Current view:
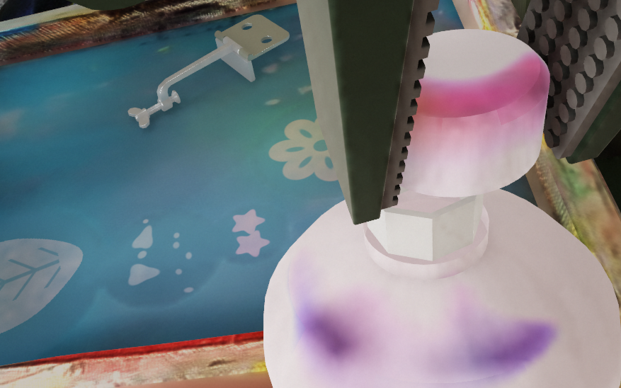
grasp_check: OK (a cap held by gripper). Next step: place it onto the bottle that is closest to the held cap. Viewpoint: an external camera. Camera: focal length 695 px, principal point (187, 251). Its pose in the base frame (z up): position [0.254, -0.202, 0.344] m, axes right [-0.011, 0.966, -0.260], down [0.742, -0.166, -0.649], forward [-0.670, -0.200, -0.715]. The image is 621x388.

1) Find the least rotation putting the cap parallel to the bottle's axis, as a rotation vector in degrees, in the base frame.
[0, 0, 0]
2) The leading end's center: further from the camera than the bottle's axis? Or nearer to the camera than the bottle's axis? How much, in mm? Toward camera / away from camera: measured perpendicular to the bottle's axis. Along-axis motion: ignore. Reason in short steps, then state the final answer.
Leading end at (453, 144), bottle at (422, 176)
Gap along the axis ≈ 10.6 mm
Pushed straight on, it lands at (452, 186)
Its miss has a component of 11.2 px nearer to the camera
Scale that way ≈ 3.65 px/mm
Offset = 11.2 / 3.65 = 3.1 mm
So: nearer, 3.1 mm
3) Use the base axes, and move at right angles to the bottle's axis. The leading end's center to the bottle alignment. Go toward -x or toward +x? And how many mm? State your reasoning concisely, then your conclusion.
Move to the right ≈ -5.4 mm, along [0.21, 0.98, 0.00]
Move further from the camera ≈ 3.1 mm, along [-0.98, 0.21, 0.00]
x: -5.4 × 0.21 + 3.1 × -0.98 = -4.2 mm
So: -x, 4.2 mm
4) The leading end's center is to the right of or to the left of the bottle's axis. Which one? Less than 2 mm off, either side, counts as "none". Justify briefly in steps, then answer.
Leading end at (453, 144), bottle at (422, 176)
Gap along the axis ≈ 10.6 mm
Pushed straight on, it lands at (452, 186)
Its miss has a component of 30.0 px to the right
Scale that way ≈ 5.55 px/mm
Offset = 30.0 / 5.55 = 5.4 mm
So: right
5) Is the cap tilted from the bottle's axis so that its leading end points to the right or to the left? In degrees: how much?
0°
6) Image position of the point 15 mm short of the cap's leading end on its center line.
(455, 74)
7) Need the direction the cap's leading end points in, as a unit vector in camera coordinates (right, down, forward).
[0.26, 0.65, 0.72]
